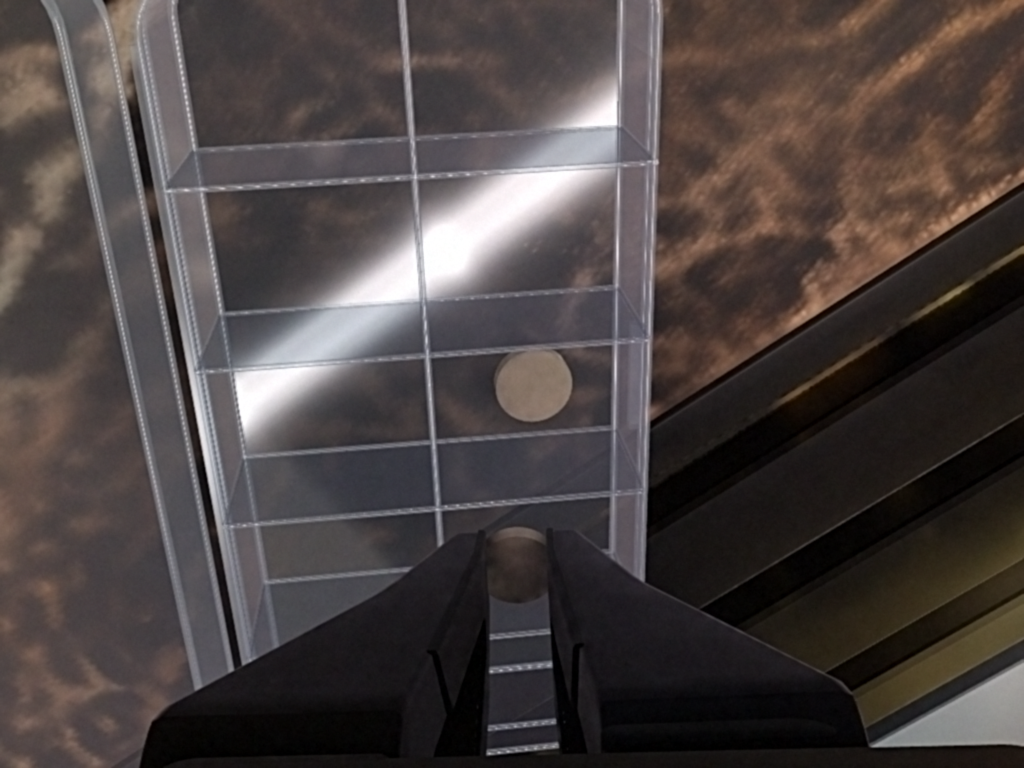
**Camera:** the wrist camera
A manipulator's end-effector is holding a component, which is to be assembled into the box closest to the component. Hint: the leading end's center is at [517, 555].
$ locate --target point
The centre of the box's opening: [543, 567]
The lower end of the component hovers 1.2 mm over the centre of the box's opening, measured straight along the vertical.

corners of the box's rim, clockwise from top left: [441, 510], [642, 492], [638, 620], [450, 639]
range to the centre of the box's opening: 16.6 cm
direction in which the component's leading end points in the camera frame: [-0.01, -0.44, 0.90]
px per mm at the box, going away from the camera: 5.3
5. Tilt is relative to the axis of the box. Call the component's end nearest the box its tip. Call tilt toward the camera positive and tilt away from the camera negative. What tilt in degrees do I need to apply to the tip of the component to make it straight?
+2°
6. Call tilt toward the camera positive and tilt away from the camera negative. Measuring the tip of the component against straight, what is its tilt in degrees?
-2°
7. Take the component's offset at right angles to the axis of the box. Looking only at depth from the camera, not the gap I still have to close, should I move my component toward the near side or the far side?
Toward the far side.
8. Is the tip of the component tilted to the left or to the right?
The tip is tilted to the right.
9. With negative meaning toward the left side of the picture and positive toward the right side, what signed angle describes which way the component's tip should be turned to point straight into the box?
-6°
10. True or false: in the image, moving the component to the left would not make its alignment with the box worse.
False
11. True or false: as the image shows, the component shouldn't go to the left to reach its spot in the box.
True
